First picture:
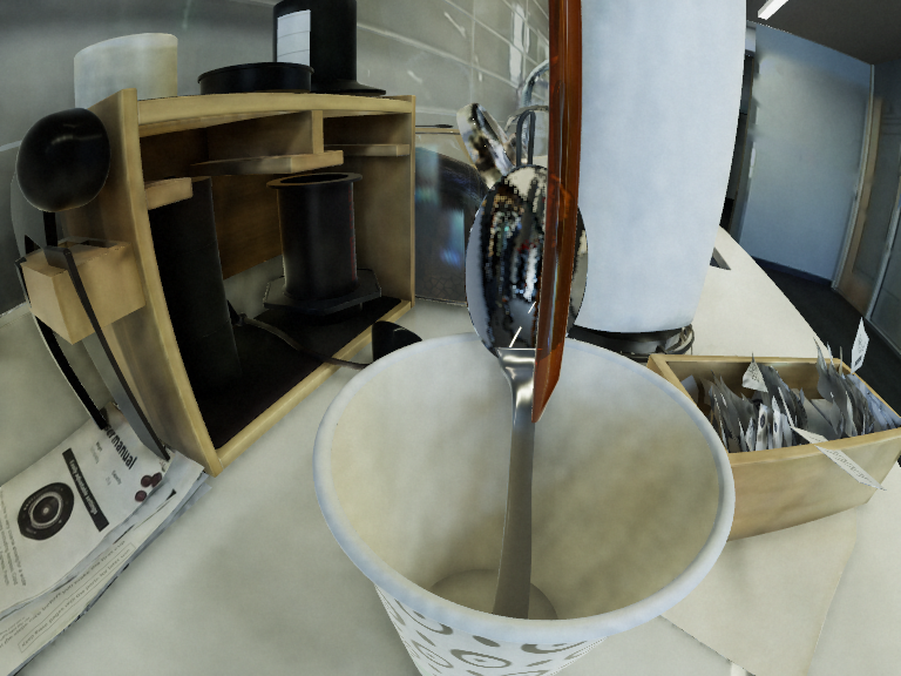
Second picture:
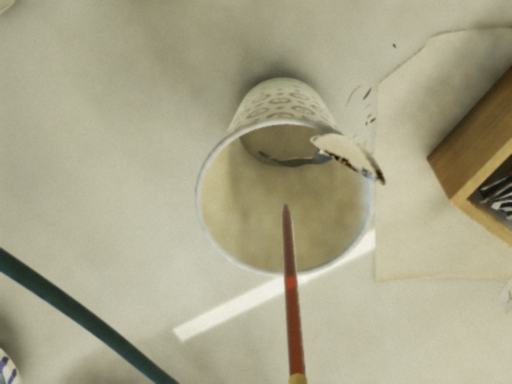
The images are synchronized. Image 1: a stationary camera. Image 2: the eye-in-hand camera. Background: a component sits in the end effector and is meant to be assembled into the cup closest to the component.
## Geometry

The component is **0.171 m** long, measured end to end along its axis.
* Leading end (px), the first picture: (536, 420)
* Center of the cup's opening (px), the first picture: (534, 428)
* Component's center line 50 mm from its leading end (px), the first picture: (558, 158)
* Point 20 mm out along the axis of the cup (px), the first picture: (550, 343)
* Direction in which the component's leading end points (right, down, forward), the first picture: [0.00, 0.91, 0.42]
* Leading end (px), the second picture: (285, 205)
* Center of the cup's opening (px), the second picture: (285, 203)
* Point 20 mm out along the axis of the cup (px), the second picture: (285, 224)
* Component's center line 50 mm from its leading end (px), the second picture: (289, 256)
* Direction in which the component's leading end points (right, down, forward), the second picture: [0.02, -0.39, 0.92]
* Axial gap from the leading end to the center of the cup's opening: 2.0 mm
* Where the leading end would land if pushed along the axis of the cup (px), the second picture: (285, 203)
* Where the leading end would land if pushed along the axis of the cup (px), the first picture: (535, 428)
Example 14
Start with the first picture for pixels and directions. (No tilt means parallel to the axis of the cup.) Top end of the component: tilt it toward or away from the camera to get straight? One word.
toward
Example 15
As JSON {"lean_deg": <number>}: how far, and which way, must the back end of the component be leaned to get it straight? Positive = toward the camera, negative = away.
{"lean_deg": 3}
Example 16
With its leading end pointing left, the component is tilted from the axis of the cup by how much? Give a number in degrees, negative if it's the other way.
-3
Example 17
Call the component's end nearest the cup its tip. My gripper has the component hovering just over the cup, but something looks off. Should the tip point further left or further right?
Further left.
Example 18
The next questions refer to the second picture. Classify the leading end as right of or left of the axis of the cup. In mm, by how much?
Right, 0.2 mm
